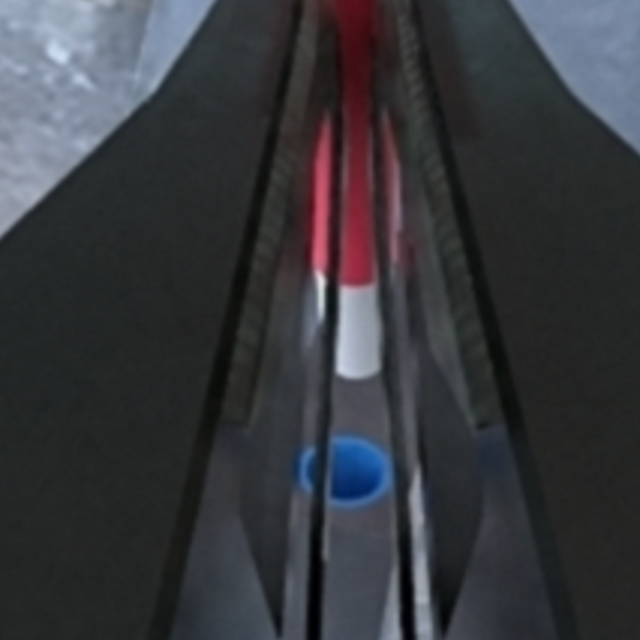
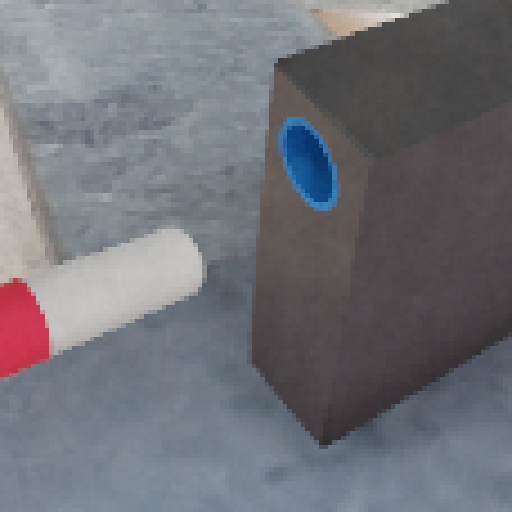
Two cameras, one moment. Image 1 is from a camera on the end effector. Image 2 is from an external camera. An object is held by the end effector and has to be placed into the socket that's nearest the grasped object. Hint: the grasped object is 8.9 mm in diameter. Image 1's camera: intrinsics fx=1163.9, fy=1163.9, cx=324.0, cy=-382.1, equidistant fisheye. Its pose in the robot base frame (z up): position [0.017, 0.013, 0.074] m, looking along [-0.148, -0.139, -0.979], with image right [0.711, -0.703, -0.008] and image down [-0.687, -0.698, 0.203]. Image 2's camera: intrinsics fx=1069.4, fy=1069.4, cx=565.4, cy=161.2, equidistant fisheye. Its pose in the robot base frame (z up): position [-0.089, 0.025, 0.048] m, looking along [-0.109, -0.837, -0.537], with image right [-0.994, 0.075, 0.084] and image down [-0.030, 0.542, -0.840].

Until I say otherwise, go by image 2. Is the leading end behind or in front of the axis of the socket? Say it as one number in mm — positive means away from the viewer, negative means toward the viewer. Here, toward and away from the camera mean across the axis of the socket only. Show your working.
Image 2: leading end at [188, 258], socket at [308, 164]
Image 1: leading end at [356, 356], socket at [345, 471]
Let g be the gap along the axis, d the offset away from image 2's camera, and s the offset downward in image 2
s ≈ 4.2 mm
In image 2 it looks 16.8 mm out along the axis: 0.88 g + 0.47 d - 0.01 s = 16.8
In image 1 it looks -0.1 mm across the axis (right is positive): 0.72 d - 0.69 s = -0.1
Solving: g = 17.1 mm, d = 3.9 mm
=> +3.9
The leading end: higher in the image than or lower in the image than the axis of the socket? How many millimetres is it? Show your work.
Leading end at [188, 258], socket at [308, 164]
Gap along the axis ≈ 17.0 mm
Pushed straight in, it lands at [308, 203]
Its miss has a component of 35.9 px toward the bottom of the picture
Scale that way ≈ 8.47 px/mm
Offset = 35.9 / 8.47 = 4.2 mm
=> 4.2 mm lower
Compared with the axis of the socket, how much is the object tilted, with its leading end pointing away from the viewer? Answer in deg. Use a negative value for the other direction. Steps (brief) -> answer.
If it were straight, the object would be seen about 70° from end-on
It's seen about 62° from end-on
Its tail end leans 70 - 62 = 8° toward the viewer, so its leading end points away from the viewer
=> +8
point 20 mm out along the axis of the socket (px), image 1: [355, 375]
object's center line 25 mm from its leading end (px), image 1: [354, 229]
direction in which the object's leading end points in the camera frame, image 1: [0.03, 0.94, 0.33]
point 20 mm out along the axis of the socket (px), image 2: [160, 228]
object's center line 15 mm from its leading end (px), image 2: [74, 302]
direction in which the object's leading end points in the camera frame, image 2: [0.61, -0.26, 0.75]
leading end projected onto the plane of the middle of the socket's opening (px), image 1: [348, 437]
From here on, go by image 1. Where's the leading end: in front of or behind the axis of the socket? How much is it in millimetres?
5.8 mm behind
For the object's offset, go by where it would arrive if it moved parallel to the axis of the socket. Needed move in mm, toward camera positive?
5.8 mm
